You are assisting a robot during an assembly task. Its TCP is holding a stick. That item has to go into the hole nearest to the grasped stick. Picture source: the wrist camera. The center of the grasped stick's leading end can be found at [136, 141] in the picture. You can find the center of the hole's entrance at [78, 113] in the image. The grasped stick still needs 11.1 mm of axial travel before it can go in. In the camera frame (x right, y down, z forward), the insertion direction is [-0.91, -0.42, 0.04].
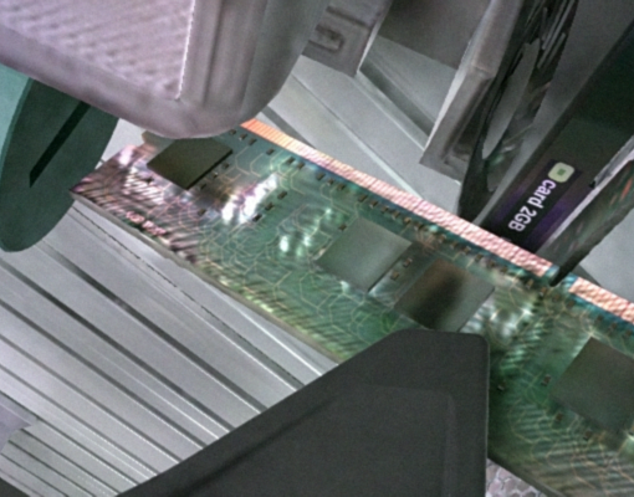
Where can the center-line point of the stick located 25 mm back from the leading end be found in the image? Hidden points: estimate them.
[244, 201]

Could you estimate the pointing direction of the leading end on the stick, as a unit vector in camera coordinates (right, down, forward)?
[-0.76, -0.44, 0.48]

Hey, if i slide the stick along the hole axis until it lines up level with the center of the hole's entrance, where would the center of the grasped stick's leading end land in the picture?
[78, 114]

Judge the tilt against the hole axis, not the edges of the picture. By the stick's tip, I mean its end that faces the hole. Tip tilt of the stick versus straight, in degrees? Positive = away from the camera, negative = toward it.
+26°

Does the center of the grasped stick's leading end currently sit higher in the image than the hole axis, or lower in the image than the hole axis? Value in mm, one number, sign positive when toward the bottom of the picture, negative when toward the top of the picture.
+0.3

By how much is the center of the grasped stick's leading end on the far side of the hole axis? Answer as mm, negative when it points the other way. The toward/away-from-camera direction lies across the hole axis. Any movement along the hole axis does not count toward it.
-0.1
